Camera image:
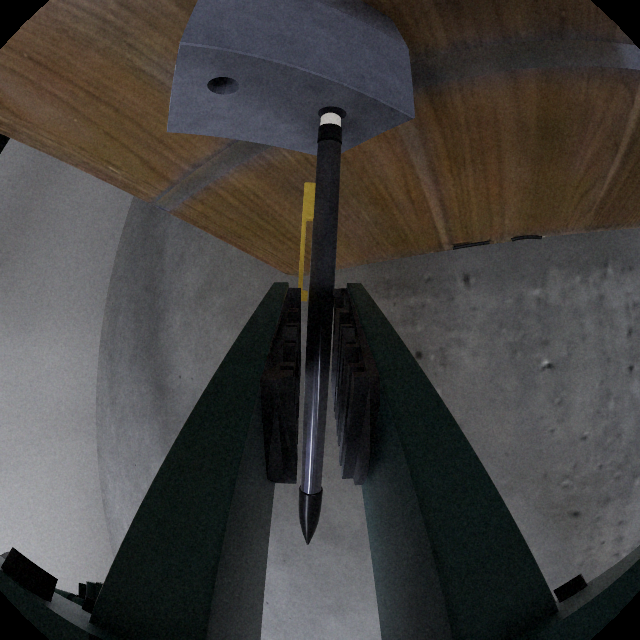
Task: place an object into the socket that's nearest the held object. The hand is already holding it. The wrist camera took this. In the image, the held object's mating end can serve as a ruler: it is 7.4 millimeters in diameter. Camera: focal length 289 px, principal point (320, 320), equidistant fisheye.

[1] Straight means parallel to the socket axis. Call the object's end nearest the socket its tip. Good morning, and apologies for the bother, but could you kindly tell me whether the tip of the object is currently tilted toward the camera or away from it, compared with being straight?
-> Away
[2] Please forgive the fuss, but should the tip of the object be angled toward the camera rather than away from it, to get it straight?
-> Yes
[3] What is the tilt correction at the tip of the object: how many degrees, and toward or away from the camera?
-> 2.6° toward the camera
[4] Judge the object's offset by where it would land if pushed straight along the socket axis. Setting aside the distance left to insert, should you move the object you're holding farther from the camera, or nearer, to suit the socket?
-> Farther
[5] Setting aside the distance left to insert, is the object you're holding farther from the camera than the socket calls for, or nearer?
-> Nearer
